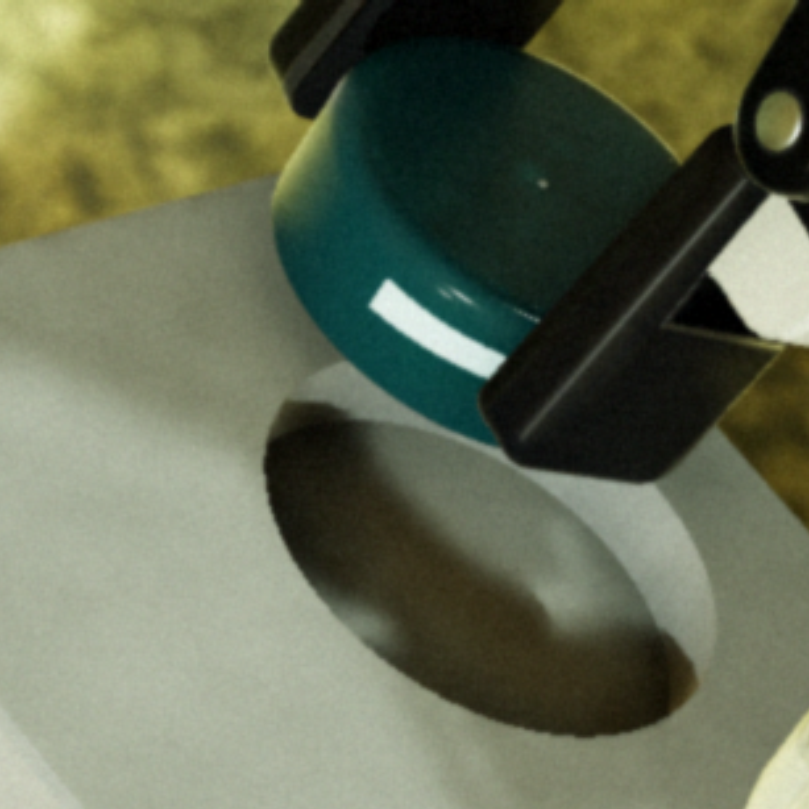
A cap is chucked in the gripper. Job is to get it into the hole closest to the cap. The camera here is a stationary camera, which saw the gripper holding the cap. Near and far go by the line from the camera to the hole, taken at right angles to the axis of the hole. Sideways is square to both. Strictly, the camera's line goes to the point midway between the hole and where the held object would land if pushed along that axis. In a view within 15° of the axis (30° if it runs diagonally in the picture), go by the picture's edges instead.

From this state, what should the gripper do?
Shift the cap 1.42 cm right and 2.48 cm toward the camera. Then push it straight in.
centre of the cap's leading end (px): x=467, y=293
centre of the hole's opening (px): x=493, y=540
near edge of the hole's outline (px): x=406, y=676
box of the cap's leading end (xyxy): [269, 133, 661, 459]
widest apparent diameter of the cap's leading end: 441 px
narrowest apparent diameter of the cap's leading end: 251 px
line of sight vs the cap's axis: 55°
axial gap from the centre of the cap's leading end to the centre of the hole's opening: 0.30 cm
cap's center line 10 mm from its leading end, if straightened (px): x=516, y=217
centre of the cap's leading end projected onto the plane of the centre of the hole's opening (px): x=453, y=315
